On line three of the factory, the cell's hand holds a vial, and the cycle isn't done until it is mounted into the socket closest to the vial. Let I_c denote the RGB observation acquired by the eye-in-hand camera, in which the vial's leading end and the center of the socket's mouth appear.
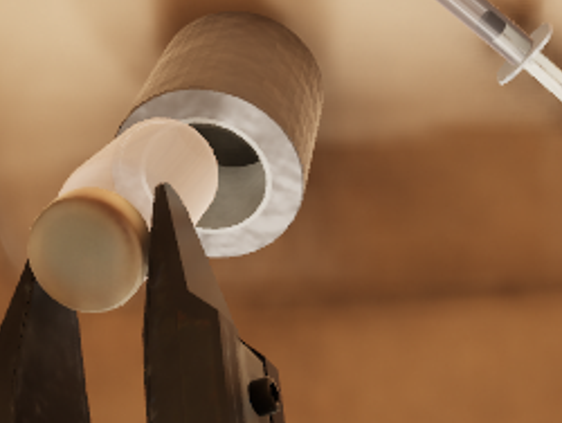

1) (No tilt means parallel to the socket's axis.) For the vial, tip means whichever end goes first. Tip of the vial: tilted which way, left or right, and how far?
6° to the right

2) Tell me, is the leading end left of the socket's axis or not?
yes

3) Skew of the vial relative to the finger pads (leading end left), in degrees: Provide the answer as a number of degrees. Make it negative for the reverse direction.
0

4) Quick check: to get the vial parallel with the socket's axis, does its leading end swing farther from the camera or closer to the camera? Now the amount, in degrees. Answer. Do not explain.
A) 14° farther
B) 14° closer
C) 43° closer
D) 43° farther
B

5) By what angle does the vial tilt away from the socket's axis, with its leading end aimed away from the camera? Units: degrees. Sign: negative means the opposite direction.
14

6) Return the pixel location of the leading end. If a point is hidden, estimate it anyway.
[165, 170]

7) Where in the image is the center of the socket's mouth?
[205, 177]

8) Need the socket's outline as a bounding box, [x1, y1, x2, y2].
[144, 123, 266, 229]

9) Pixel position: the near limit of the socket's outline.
[227, 128]

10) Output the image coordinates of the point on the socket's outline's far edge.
[184, 223]

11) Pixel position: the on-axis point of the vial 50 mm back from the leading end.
[87, 253]

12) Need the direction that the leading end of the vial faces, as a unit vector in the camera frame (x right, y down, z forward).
[0.24, -0.28, 0.93]

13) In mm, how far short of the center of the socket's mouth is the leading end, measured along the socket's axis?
2.8 mm

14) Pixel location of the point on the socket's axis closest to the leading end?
[202, 184]

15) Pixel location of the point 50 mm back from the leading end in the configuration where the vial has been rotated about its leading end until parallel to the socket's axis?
[94, 323]
